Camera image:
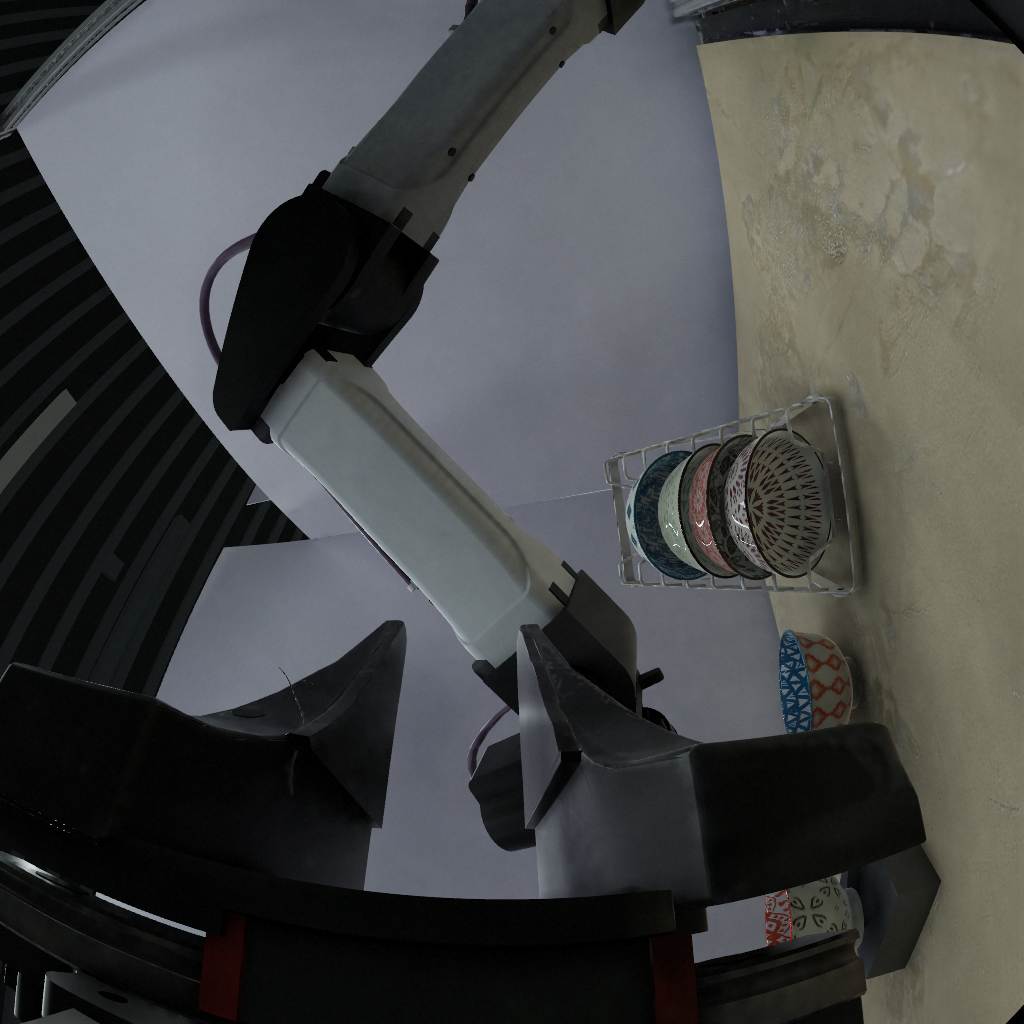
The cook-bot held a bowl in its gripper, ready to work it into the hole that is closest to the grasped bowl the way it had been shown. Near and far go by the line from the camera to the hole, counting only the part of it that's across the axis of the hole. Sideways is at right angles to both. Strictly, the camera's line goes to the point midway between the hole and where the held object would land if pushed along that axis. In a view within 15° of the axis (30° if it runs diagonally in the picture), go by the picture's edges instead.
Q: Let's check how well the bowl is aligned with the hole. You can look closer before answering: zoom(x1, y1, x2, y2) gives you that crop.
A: zoom(720, 810, 930, 1020)
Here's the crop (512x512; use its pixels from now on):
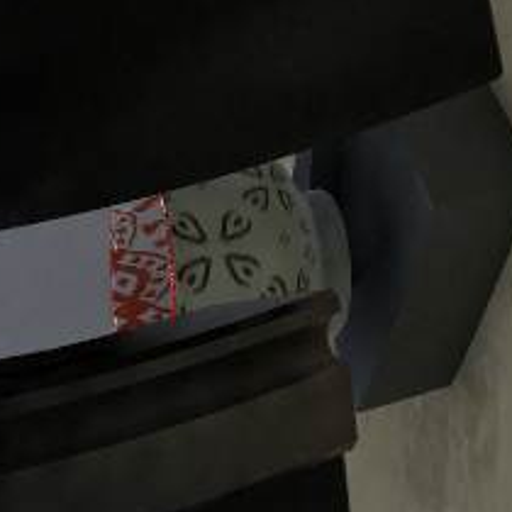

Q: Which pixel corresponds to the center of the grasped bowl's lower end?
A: (327, 263)

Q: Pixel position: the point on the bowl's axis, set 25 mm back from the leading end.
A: (248, 281)

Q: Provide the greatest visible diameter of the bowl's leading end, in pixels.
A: 150

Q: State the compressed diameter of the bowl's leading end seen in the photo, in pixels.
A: 46

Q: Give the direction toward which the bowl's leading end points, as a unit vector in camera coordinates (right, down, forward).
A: [0.95, -0.16, -0.26]

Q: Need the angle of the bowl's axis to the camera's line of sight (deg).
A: 73.6

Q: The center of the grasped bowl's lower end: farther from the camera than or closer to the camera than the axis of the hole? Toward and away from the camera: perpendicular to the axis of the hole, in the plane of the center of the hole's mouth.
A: Closer
